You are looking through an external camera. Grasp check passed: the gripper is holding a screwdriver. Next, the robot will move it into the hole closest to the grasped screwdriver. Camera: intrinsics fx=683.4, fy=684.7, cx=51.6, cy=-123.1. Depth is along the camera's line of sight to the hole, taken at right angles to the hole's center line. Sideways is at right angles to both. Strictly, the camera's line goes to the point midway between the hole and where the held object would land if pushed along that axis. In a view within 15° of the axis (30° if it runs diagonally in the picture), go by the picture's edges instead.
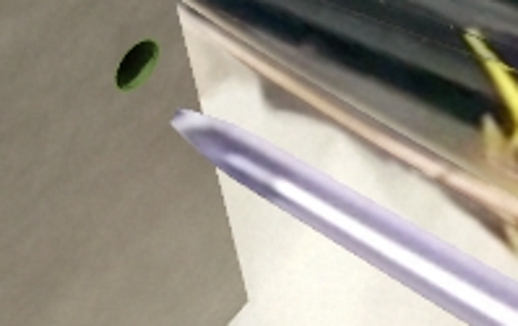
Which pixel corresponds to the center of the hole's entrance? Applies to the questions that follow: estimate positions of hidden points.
(137, 65)
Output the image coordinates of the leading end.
(176, 116)
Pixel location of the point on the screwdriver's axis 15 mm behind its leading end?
(304, 191)
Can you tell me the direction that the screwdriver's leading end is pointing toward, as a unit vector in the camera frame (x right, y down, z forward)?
[-0.77, -0.32, 0.55]
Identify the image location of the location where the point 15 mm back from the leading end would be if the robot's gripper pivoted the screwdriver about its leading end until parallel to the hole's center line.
(286, 210)
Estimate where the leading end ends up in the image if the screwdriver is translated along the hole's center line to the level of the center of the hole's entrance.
(143, 88)
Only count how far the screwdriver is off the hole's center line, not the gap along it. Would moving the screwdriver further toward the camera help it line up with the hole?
Yes
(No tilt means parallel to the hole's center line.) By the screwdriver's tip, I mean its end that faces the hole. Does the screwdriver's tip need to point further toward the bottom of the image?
No
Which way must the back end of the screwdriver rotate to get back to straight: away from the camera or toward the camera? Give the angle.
Toward the camera, 11°
